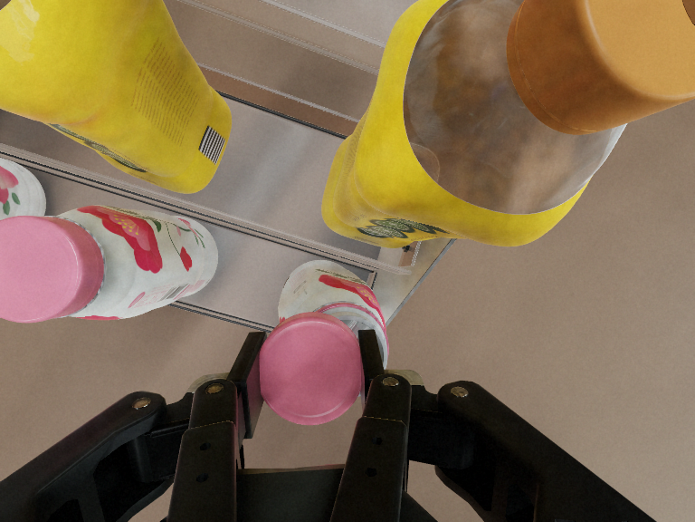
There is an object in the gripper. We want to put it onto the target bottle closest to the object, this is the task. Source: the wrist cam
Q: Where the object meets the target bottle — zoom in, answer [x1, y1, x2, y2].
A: [150, 242, 430, 522]
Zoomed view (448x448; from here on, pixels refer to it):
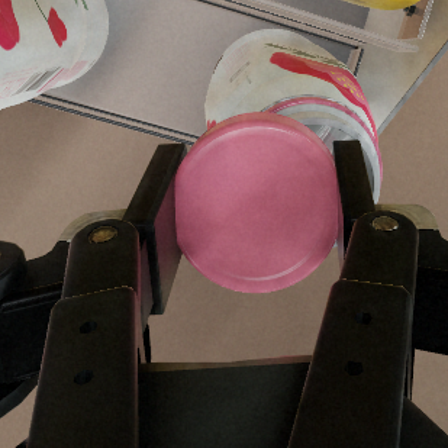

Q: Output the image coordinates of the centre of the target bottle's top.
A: (314, 185)

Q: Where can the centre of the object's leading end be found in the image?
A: (259, 194)

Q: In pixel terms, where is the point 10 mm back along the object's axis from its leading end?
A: (256, 205)

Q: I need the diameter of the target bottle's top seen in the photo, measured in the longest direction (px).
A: 139 px

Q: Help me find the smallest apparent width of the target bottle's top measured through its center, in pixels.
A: 133 px

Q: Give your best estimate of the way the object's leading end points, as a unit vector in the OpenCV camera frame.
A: [-0.03, -0.01, 1.00]

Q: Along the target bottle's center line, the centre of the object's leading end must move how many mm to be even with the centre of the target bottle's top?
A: 3.8 mm

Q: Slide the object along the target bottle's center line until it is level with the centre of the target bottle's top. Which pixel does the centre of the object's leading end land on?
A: (258, 189)

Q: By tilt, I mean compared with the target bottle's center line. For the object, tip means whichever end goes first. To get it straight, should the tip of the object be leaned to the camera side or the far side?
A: Lean it 3° to the camera side.

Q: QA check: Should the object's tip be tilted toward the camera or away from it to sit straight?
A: The tip should be tilted 3° toward the camera.

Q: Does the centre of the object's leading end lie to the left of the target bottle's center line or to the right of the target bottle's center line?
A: left

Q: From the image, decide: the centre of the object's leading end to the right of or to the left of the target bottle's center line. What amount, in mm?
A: left, 13.6 mm

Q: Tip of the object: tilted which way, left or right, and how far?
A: 5° to the right

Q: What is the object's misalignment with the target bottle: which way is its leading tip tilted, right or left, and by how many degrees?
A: Right, 5 degrees
